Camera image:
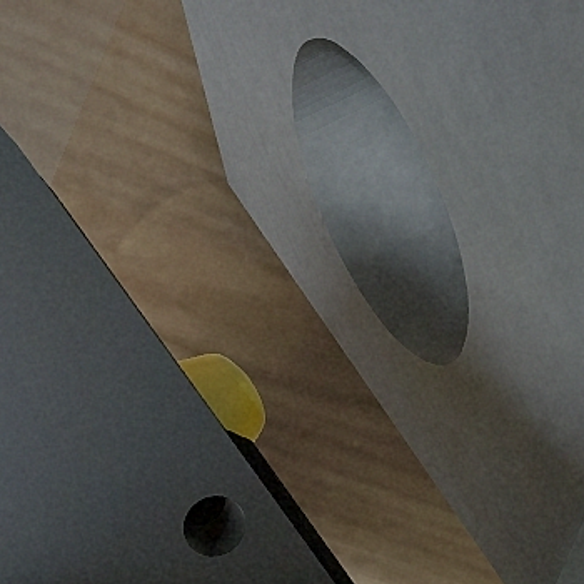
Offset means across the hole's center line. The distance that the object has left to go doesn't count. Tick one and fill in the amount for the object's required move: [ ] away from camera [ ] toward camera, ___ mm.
Toward camera, 6.7 mm
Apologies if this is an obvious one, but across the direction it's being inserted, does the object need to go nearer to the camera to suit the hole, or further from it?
nearer
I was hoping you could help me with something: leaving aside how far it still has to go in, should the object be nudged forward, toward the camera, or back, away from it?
forward
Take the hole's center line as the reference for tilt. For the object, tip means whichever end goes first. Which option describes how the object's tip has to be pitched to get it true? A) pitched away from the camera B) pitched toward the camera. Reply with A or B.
A
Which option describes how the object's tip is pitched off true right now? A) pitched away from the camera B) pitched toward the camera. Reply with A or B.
B
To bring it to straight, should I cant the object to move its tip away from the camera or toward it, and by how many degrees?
Tip away from the camera, 4°
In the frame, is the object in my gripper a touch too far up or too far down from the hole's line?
down
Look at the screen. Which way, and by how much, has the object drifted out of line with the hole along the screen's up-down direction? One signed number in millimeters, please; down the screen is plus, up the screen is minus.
+17.5 mm
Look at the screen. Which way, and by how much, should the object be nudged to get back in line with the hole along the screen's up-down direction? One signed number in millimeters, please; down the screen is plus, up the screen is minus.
-17.5 mm
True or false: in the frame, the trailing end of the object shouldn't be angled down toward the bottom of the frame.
True
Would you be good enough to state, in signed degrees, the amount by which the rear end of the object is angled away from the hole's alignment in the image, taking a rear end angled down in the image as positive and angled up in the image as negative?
+10°
